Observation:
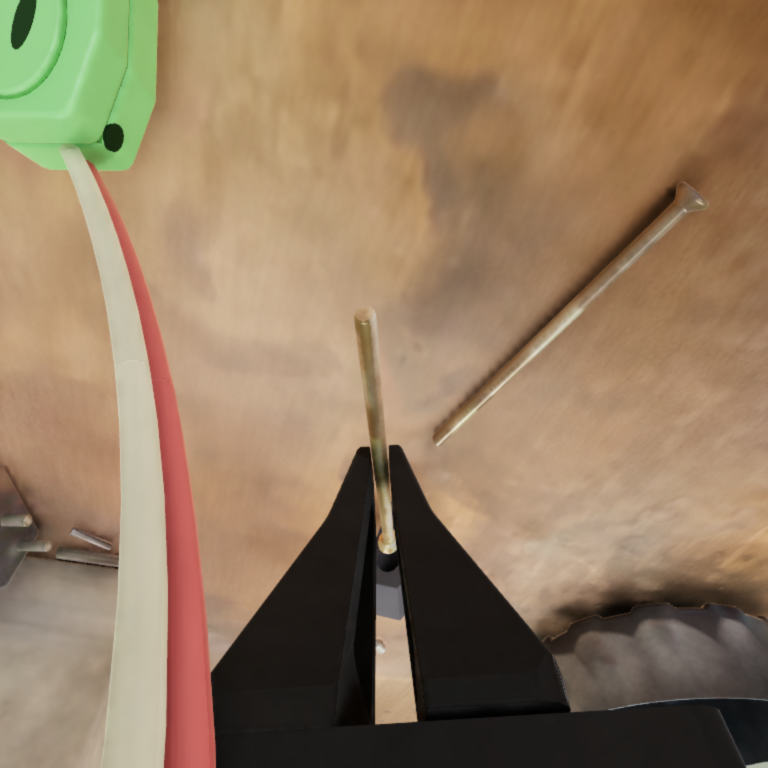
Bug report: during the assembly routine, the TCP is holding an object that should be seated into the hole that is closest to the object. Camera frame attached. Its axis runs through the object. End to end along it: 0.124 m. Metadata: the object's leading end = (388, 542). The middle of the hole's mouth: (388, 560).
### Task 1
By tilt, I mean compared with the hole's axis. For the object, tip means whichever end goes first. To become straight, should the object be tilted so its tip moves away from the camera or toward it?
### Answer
It should be tilted so its tip moves toward the camera.

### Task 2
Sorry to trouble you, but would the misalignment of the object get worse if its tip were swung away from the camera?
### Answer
Yes

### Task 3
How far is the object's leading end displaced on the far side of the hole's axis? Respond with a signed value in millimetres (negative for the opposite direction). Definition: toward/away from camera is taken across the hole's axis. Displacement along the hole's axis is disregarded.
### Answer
-3.6

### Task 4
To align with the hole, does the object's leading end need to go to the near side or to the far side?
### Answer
Far side

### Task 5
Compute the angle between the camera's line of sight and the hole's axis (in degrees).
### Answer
29.5 deg

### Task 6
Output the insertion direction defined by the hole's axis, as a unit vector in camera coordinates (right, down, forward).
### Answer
[0.06, 0.75, 0.66]

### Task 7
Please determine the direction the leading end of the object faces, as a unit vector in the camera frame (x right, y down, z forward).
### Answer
[0.04, 0.58, 0.81]

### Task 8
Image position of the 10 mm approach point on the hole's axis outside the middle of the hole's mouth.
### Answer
(387, 547)

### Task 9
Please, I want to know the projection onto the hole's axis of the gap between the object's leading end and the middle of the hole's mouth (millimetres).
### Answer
19.0 mm

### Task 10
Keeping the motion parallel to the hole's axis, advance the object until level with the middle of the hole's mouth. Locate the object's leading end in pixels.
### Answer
(391, 568)

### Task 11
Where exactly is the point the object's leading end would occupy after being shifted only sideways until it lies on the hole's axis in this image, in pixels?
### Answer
(385, 534)

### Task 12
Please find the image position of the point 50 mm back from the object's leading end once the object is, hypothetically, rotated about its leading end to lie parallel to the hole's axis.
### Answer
(380, 455)
